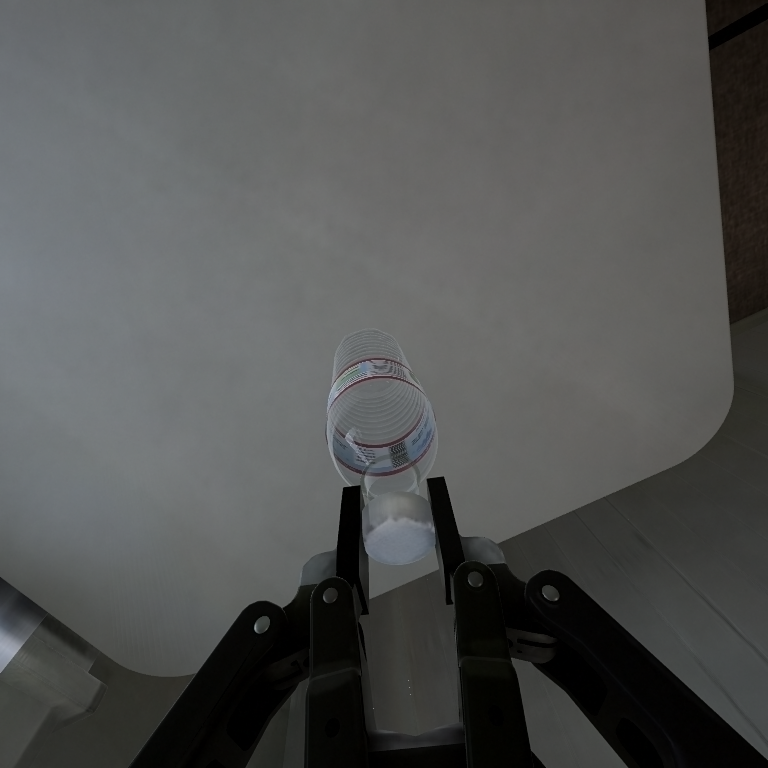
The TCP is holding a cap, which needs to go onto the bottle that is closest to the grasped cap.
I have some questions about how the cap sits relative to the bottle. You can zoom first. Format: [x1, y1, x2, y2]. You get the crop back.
[320, 440, 460, 580]
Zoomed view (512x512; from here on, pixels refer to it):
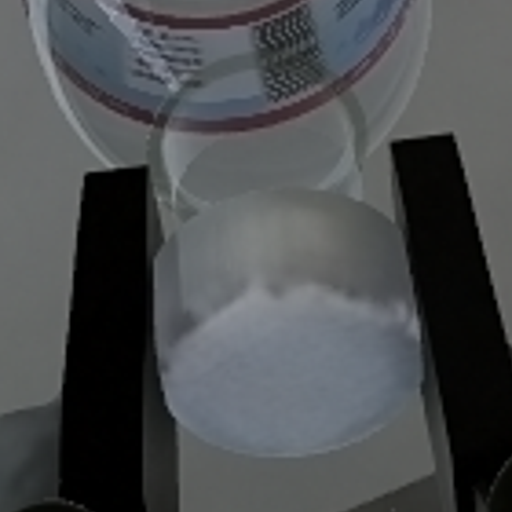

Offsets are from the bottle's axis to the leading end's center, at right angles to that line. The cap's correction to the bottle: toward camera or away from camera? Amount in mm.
Away from camera, 2.0 mm.

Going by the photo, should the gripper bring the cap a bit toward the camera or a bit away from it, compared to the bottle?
A bit away from the camera, 2.0 mm.

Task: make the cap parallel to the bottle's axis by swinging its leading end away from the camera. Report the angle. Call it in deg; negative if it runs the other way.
7

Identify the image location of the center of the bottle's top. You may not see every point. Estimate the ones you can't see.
(268, 203)

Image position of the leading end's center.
(282, 280)

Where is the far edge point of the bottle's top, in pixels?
(282, 277)

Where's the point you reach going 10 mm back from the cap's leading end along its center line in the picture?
(291, 362)

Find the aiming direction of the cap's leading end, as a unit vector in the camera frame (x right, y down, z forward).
[-0.05, -0.49, 0.87]

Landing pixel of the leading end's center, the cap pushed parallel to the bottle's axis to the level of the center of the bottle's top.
(265, 189)
